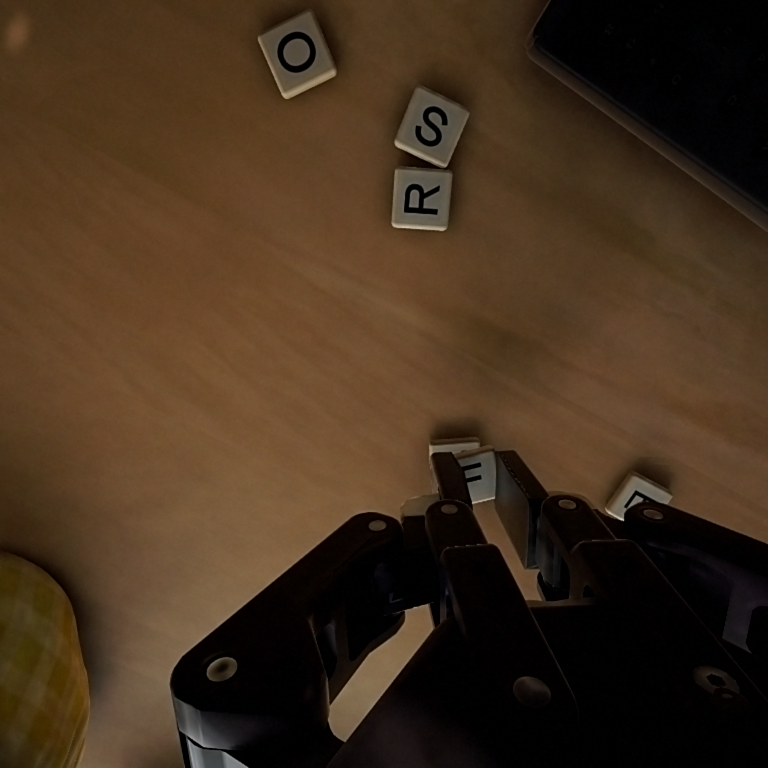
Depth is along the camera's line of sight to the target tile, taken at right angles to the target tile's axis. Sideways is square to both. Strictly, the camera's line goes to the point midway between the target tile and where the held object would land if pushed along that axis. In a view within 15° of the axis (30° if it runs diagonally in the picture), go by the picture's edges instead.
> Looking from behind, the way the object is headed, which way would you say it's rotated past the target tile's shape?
Counterclockwise.
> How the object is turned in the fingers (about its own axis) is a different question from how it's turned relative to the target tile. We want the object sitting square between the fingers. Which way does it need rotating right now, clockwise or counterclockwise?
It needs rotating clockwise, by 13°.
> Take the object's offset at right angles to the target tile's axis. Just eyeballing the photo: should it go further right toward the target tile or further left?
It should go further left.
